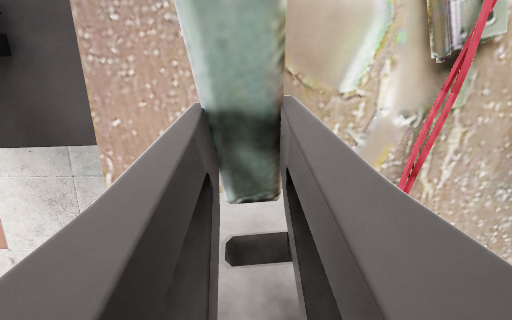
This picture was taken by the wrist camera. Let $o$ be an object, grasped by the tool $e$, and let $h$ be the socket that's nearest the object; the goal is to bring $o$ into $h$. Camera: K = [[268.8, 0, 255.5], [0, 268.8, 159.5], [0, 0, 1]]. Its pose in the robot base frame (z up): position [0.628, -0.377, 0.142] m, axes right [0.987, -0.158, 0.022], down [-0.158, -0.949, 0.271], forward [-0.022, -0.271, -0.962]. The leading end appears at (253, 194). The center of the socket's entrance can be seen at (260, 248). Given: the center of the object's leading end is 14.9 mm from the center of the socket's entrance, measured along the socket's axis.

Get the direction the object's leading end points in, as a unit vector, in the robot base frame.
[-0.07, -0.83, -0.55]
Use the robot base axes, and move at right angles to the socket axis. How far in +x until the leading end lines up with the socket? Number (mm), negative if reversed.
0.6
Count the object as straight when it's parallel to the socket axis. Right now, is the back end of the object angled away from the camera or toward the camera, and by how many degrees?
Toward the camera, 15 degrees
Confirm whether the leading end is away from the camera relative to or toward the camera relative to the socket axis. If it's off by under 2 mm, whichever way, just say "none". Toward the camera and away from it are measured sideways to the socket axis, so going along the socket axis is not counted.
Away
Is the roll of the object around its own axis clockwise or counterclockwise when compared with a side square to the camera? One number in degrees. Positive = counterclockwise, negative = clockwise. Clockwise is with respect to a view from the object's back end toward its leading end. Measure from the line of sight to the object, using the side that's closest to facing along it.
-1
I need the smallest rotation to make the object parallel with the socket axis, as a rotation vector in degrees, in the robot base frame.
[-15, 1, 1]
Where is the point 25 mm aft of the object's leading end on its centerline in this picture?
(246, 132)
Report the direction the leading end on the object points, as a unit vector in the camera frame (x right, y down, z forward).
[0.05, 0.65, 0.76]
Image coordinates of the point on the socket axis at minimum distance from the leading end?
(257, 212)
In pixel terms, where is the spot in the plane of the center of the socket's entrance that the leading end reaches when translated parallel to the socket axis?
(257, 229)
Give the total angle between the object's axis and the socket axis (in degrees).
15
